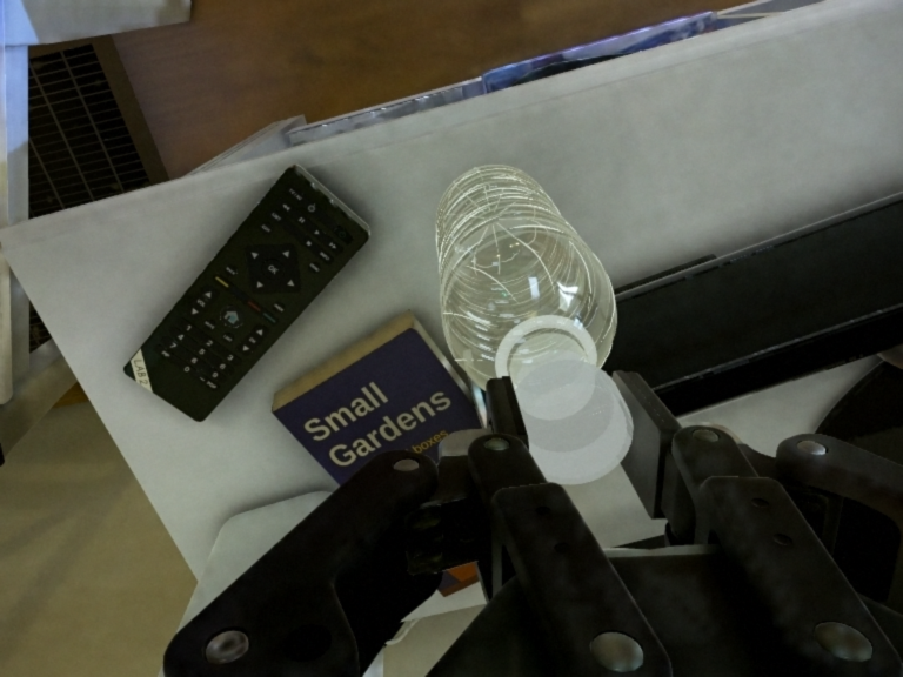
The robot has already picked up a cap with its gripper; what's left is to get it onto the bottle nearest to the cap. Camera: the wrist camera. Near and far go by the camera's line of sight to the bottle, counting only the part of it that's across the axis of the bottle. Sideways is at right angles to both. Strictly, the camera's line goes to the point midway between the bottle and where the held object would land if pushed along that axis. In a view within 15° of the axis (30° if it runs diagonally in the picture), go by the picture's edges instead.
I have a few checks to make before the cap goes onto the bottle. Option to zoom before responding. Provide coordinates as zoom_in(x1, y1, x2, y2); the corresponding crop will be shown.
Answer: zoom_in(460, 270, 690, 500)
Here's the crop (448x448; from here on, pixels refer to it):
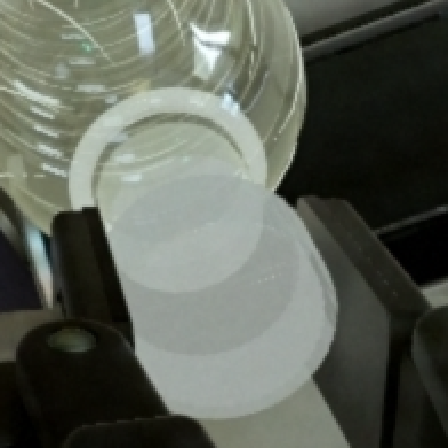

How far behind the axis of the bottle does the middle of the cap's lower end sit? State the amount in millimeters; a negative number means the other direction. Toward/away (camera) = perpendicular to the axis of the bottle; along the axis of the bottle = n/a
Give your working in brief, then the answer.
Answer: Leading end at (203, 273), bottle at (184, 225)
Gap along the axis ≈ 20.8 mm
Pushed straight on, it lands at (175, 198)
Its miss has a component of 29.2 px toward the viewer
Scale that way ≈ 5.76 px/mm
Offset = 29.2 / 5.76 = 5.1 mm
So: -5.1

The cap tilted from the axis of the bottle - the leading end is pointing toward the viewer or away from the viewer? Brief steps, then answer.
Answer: If it were straight, the cap would be seen about 34° from end-on
It's seen about 31° from end-on
Its tail end leans 34 - 31 = 3° toward the viewer, so its leading end points away from the viewer
So: Away

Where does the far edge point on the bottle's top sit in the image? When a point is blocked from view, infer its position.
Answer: (208, 288)
